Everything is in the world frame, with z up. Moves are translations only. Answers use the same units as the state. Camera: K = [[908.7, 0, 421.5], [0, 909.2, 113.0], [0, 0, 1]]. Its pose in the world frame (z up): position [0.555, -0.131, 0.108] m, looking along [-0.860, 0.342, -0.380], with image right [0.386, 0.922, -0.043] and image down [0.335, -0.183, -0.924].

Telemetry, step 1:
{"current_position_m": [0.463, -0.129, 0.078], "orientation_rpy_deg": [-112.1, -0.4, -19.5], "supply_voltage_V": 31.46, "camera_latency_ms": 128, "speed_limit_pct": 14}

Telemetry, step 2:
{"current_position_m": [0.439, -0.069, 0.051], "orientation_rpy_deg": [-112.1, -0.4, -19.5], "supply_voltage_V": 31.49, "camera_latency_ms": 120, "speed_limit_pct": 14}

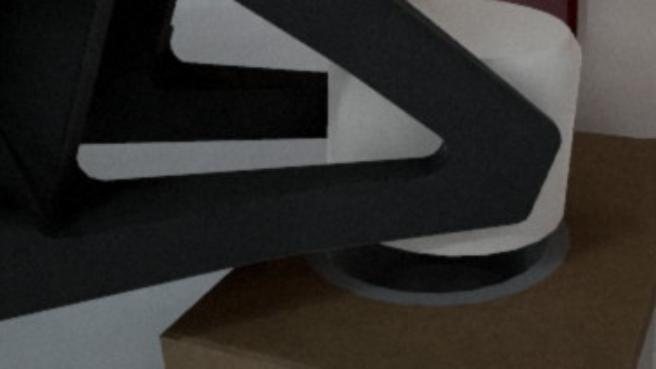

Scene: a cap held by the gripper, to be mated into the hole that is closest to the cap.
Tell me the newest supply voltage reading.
31.49 V
